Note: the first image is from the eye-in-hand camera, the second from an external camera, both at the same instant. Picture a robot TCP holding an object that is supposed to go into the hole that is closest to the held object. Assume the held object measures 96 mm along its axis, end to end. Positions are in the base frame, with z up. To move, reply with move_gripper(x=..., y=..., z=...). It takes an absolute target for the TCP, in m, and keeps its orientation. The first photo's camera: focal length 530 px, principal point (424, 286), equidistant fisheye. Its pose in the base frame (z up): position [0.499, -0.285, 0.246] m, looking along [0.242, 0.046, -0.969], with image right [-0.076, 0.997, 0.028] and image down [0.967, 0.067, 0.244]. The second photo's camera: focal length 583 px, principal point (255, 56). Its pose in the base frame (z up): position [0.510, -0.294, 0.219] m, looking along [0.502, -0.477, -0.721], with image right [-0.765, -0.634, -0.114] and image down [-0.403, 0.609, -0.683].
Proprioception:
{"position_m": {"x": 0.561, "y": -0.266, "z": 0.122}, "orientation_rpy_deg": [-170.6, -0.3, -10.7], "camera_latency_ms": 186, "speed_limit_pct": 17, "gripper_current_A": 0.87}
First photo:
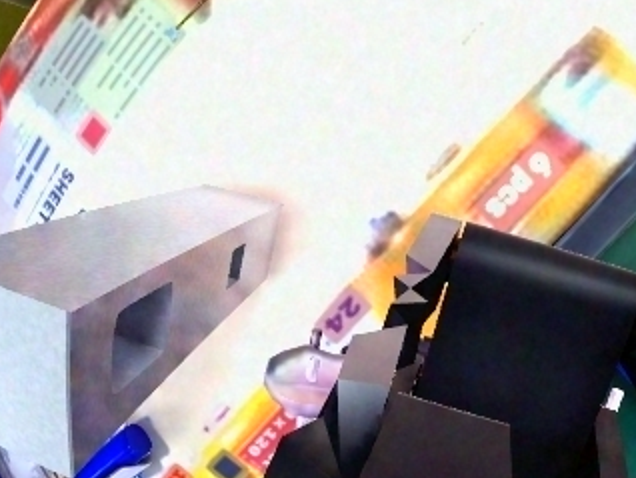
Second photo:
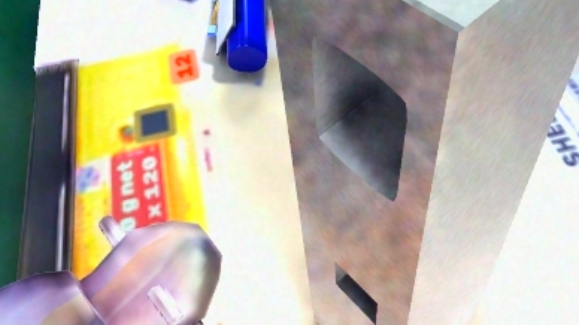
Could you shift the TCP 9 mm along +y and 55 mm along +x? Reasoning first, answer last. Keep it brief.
Now at {"x": 0.561, "y": -0.266, "z": 0.122}
Move by {"x": 0.055, "y": 0.009, "z": 0.000}
x: 0.561 + 0.055 = 0.616
y: -0.266 + 0.009 = -0.257
z: 0.122 + 0.000 = 0.122
So: move_gripper(x=0.616, y=-0.257, z=0.122)
